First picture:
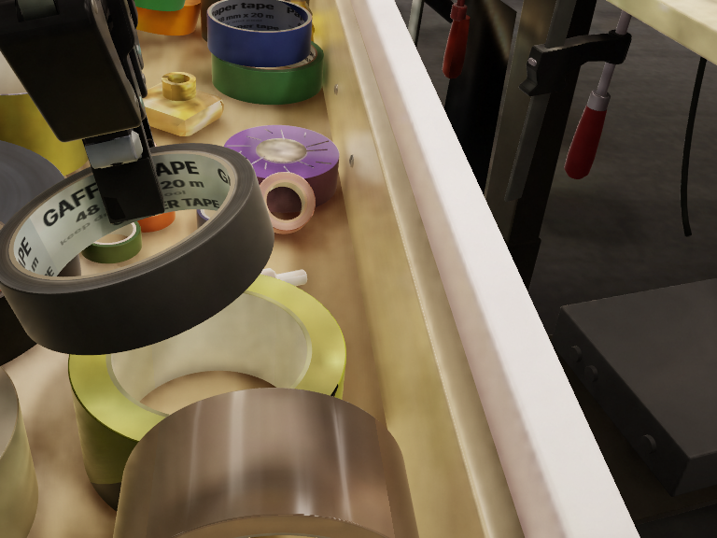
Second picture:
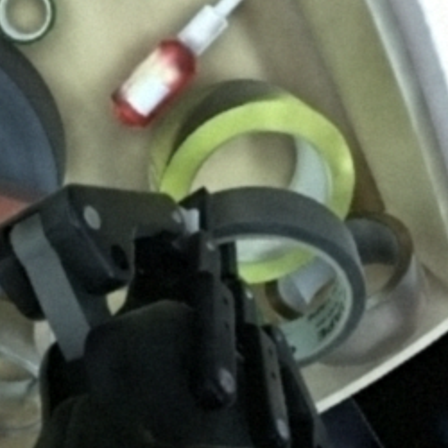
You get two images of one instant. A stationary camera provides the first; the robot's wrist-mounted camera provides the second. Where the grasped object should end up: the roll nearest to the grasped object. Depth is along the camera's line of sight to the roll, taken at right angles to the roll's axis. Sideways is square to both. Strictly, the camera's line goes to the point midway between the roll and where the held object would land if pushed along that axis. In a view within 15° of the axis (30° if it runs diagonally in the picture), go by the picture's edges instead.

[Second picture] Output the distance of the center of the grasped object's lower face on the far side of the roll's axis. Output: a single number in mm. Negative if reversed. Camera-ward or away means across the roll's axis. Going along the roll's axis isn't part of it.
6
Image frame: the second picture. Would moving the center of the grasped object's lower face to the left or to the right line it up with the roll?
Right
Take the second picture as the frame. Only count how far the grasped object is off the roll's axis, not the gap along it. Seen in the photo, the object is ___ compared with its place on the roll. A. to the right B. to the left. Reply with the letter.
B
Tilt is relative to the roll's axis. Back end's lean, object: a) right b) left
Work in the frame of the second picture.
b
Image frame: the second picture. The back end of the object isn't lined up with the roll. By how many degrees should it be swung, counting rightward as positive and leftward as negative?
+16°
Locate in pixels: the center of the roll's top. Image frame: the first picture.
(211, 347)
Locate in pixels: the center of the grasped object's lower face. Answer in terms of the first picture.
(149, 267)
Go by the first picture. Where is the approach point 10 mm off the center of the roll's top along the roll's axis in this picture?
(210, 328)
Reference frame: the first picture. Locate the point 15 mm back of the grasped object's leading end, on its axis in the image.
(133, 232)
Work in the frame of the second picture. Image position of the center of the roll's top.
(261, 200)
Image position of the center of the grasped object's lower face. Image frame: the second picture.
(254, 272)
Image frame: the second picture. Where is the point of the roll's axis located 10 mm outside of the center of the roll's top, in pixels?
(267, 208)
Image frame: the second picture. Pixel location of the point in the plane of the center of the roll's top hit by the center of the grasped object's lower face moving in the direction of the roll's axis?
(232, 226)
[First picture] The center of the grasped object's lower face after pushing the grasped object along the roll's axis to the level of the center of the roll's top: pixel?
(158, 357)
